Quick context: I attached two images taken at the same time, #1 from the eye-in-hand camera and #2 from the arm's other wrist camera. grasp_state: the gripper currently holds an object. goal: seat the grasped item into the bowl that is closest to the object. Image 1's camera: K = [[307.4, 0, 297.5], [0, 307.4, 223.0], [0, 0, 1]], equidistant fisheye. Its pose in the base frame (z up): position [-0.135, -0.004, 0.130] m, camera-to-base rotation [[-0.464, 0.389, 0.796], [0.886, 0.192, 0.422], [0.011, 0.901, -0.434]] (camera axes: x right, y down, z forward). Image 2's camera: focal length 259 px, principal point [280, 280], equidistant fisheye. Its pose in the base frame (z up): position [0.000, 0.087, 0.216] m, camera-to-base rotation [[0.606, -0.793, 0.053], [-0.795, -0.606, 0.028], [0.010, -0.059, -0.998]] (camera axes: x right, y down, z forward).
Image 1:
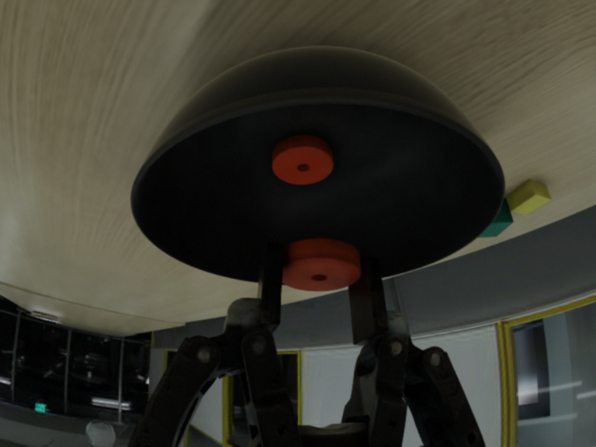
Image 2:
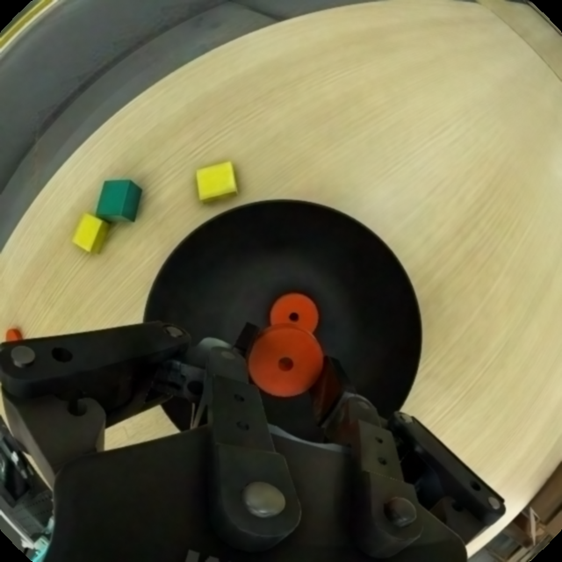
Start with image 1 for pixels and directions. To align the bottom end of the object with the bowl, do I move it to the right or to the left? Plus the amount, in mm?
right, 1 mm

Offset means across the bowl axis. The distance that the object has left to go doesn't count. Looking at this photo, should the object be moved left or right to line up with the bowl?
It should be moved right.

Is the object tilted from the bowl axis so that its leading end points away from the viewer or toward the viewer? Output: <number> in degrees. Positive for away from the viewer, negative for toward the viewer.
+7

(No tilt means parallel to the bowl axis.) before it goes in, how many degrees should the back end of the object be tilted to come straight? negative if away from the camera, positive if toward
-7°

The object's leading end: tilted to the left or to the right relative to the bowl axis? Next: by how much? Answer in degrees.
right, 1°
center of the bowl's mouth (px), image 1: [319, 241]
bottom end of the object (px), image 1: [318, 257]
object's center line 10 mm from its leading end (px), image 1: [319, 277]
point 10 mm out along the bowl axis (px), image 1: [320, 261]
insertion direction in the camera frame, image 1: [-0.01, -0.90, 0.43]
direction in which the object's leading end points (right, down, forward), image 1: [0.02, -0.84, 0.54]
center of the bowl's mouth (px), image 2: [283, 350]
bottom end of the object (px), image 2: [284, 356]
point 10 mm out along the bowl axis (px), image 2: [283, 354]
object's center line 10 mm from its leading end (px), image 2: [285, 364]
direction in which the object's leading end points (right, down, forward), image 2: [-0.02, -0.06, 1.00]
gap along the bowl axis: 8 mm
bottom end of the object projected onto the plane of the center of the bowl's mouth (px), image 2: [284, 353]
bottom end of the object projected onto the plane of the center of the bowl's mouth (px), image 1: [318, 240]
